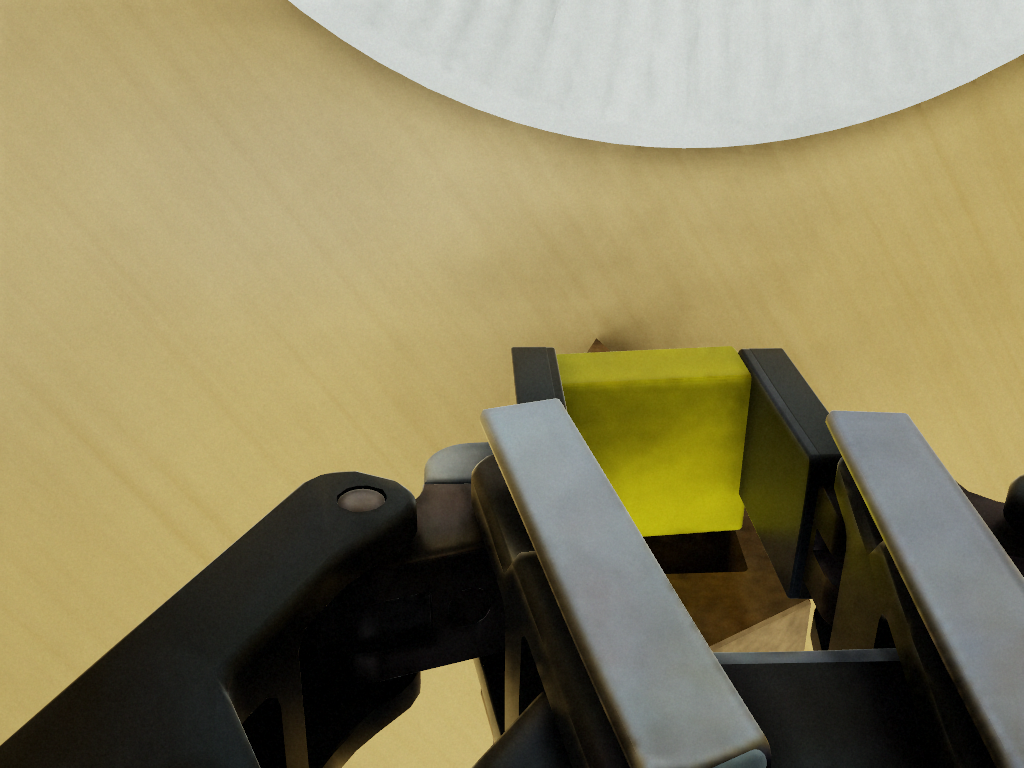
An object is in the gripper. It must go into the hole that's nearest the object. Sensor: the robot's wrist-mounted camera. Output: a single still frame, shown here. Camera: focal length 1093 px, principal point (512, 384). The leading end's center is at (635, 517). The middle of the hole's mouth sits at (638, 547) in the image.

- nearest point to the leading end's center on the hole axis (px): (639, 521)

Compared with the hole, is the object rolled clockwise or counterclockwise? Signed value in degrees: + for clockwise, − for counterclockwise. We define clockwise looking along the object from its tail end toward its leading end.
-7
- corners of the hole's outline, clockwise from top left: (534, 525), (731, 519), (749, 571), (538, 577)

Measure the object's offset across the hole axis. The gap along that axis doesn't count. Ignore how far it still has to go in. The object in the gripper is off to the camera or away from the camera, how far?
Away from the camera, 1 mm.

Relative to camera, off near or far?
Far
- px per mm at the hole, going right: 6.2

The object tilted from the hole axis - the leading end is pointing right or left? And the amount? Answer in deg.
left, 1°
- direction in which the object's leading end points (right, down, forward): [-0.01, 0.91, 0.41]
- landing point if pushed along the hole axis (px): (634, 544)

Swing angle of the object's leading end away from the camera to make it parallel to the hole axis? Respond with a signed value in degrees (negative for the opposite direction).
5

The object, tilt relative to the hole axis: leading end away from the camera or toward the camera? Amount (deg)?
toward, 5°
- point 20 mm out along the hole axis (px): (643, 443)

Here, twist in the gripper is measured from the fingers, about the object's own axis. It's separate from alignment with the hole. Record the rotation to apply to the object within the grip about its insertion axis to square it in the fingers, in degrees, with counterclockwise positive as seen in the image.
-6°

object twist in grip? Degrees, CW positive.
-6°
